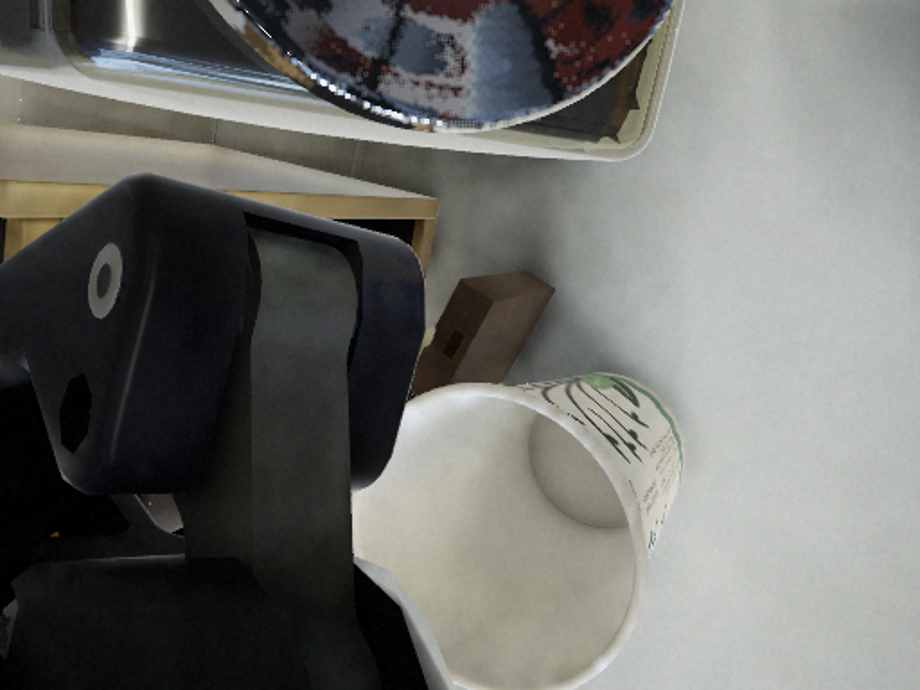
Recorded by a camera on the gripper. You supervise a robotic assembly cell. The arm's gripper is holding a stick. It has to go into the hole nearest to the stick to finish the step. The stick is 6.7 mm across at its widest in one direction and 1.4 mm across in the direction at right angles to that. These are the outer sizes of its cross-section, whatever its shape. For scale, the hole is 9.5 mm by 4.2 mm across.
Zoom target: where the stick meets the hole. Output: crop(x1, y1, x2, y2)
crop(350, 230, 530, 410)
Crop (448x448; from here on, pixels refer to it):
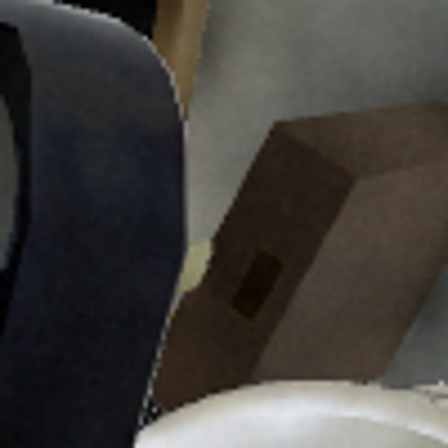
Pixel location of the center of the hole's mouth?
(256, 285)
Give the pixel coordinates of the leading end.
(203, 261)
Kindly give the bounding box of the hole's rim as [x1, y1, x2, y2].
[228, 246, 285, 323]
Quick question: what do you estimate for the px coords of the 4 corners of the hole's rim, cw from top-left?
(260, 246), (285, 264), (253, 323), (228, 306)
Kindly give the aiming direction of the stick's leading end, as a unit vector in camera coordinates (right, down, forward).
[0.44, -0.12, 0.89]
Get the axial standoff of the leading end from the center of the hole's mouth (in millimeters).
17
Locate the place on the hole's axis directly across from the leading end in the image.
(198, 301)
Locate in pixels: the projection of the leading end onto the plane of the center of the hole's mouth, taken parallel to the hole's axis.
(261, 247)
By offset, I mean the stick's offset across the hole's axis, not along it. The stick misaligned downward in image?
No
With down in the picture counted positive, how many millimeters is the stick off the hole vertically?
-5 mm
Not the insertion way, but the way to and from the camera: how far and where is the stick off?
2 mm too close to the camera
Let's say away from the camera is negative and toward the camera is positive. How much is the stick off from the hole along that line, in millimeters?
+2 mm
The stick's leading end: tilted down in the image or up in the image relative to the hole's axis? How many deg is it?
Can't tell exactly from this view: probably between 7° up and 38° down. A closer look or another angle would help.
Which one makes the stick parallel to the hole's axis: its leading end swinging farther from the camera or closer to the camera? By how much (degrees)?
Unclear from this view: probably between 38° closer and 7° farther. A closer look or another angle would help.
